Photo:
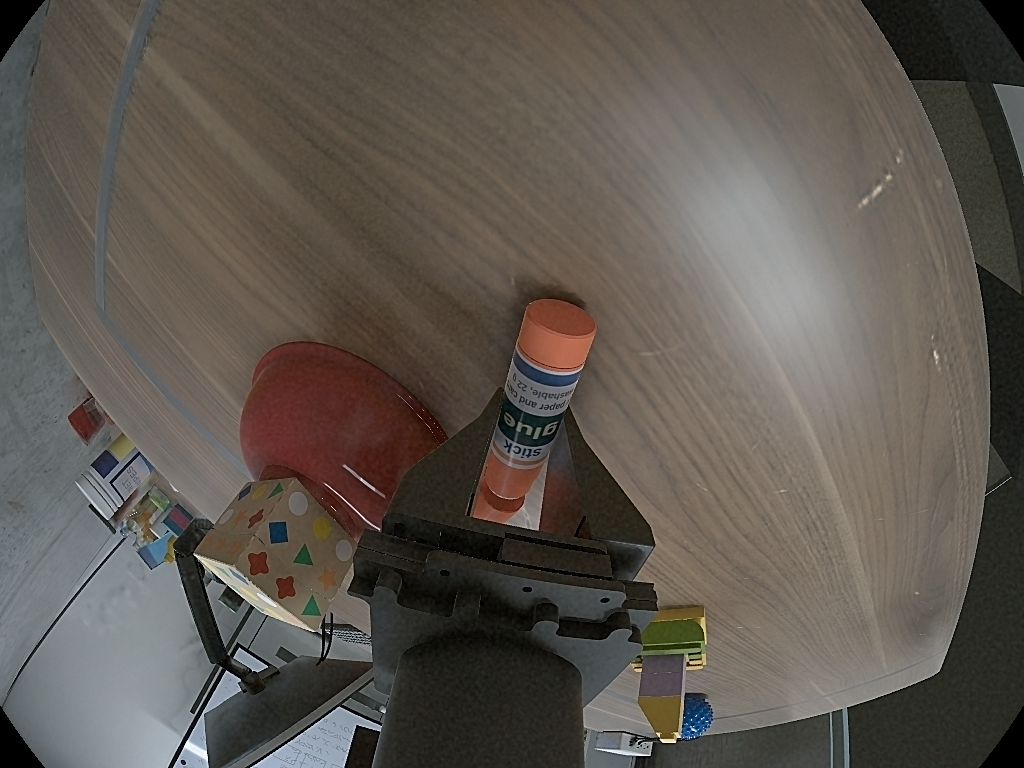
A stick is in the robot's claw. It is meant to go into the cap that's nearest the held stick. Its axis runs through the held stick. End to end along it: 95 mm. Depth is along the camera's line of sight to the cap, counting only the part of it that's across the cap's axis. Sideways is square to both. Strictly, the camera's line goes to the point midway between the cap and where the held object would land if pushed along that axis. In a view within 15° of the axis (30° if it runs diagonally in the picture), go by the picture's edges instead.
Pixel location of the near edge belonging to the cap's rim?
(490, 504)

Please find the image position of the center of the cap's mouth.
(502, 490)

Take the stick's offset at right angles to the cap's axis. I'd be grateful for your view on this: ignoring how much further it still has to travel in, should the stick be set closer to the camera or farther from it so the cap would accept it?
farther

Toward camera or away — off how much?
2.1 mm toward the camera.

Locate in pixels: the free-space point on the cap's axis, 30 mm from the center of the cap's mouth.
(531, 459)

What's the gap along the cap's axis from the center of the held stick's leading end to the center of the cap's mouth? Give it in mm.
9.2 mm

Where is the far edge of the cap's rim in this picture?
(514, 477)

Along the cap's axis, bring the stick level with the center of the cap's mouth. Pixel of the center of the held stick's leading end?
(499, 491)

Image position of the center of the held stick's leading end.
(507, 482)

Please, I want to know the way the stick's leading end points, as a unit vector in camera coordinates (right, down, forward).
[-0.21, 0.76, 0.62]

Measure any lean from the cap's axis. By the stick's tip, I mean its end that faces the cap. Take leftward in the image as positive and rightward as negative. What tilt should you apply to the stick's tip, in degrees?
14.5°
